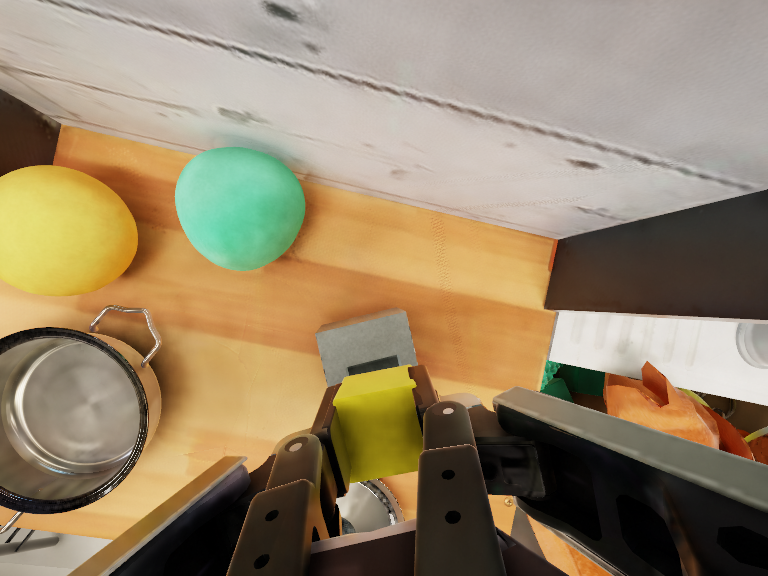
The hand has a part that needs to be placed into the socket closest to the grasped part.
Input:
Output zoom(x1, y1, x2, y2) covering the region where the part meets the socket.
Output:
zoom(330, 290, 520, 480)
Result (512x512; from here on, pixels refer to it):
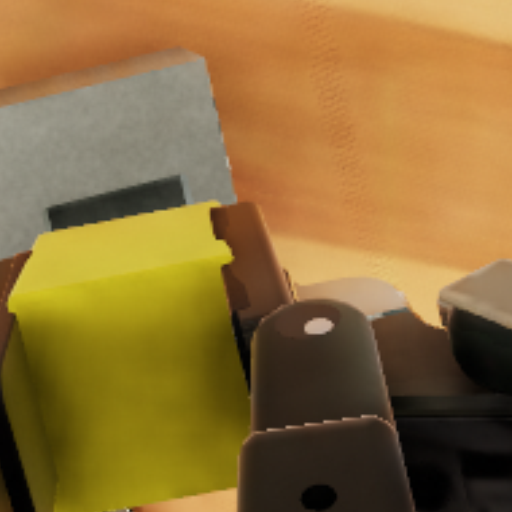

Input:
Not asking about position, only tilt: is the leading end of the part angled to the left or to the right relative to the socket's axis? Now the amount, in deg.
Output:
Right, 6°

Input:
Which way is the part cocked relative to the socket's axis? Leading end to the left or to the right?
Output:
Right

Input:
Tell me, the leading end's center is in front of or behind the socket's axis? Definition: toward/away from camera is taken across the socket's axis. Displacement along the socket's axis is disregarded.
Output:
In front

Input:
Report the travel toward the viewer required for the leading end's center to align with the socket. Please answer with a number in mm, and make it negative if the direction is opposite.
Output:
-6.4
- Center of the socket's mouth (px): (130, 263)
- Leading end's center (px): (145, 306)
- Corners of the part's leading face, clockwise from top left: (36, 233), (219, 197), (255, 379), (72, 414)
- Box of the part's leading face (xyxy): [36, 197, 255, 414]
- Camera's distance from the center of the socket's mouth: 19.5 cm
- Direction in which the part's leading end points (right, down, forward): [0.02, -0.02, 1.00]
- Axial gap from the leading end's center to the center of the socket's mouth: 43.8 mm
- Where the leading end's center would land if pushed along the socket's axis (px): (126, 232)
